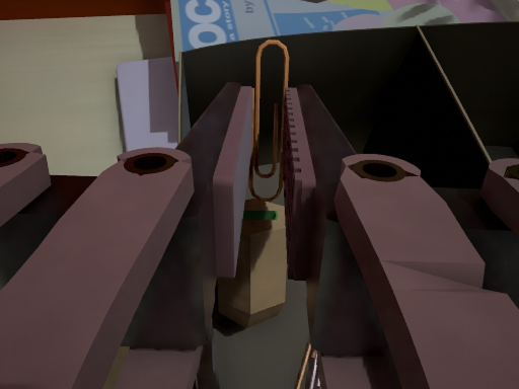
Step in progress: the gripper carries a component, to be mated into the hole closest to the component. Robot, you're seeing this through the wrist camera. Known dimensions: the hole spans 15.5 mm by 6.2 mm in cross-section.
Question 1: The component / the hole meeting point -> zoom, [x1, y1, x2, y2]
[150, 50, 340, 240]
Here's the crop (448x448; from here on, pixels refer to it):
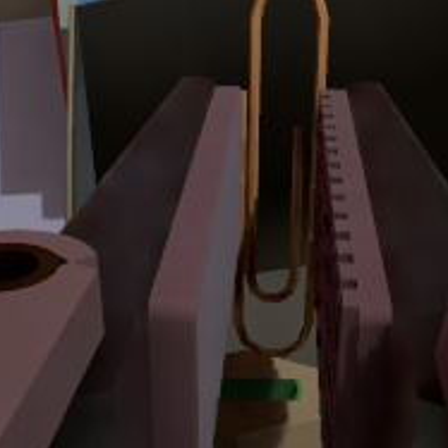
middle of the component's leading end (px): (272,357)
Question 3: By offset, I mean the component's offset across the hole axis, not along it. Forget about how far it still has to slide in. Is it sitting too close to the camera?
Yes
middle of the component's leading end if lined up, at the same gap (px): (241,347)
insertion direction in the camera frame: [-0.01, 0.91, 0.41]
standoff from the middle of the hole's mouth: 6 mm
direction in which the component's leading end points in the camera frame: [-0.02, 0.91, 0.41]
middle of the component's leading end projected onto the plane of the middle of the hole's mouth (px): (271,398)
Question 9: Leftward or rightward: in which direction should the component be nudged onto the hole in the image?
Leftward
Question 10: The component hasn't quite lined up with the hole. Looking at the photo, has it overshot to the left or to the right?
It has overshot to the right.
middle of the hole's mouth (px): (241,388)
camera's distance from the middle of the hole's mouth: 12.6 cm
